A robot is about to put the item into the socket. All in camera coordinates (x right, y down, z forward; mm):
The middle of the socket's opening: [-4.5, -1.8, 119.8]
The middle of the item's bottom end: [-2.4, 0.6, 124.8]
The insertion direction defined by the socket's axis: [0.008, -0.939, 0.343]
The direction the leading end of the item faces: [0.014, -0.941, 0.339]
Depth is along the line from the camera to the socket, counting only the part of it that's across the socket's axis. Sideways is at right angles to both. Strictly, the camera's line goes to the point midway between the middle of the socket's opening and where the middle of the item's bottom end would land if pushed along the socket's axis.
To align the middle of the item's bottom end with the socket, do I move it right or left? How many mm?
left, 2 mm
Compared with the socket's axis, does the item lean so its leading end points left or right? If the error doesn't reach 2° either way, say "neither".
neither
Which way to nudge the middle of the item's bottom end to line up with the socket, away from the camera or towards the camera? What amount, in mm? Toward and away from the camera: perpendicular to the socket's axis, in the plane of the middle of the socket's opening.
towards, 6 mm
